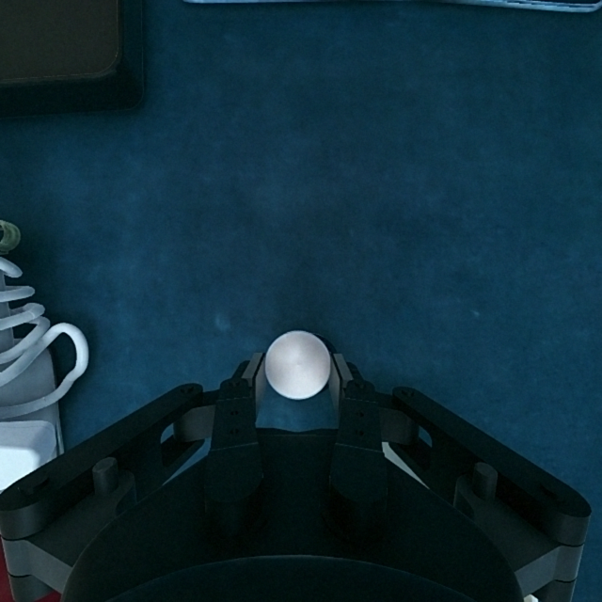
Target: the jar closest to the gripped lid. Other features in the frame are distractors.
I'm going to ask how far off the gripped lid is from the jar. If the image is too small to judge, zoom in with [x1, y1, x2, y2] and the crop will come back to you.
[250, 280, 390, 420]
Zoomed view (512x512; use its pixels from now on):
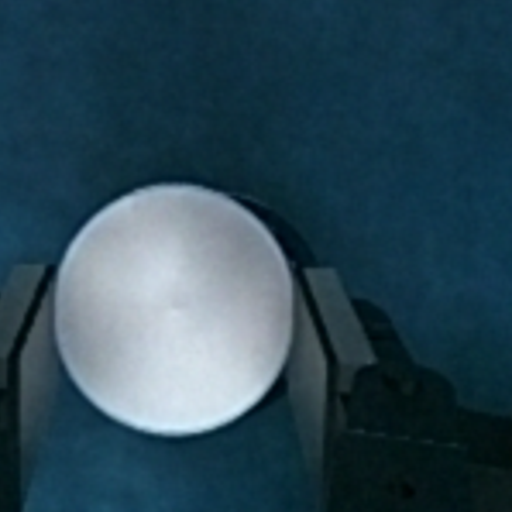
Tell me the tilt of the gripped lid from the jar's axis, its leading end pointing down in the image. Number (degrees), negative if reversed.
1
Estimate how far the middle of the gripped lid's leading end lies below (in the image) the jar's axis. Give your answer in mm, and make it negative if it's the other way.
-4
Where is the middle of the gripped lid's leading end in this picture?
(174, 298)
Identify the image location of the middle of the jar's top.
(220, 315)
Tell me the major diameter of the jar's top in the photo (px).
206
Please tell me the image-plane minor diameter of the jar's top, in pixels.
199
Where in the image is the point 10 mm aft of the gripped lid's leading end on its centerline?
(174, 307)
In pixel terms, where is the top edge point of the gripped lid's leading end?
(174, 183)
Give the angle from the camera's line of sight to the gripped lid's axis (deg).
8
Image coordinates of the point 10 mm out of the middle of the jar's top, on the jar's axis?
(222, 325)
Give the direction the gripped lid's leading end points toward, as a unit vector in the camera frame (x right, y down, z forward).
[-0.01, 0.09, 1.00]
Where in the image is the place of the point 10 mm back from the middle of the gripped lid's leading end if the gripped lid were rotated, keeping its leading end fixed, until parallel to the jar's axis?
(173, 307)
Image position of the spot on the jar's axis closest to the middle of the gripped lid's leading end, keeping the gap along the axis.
(221, 318)
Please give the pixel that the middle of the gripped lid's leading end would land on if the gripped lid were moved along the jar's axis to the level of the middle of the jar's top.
(175, 295)
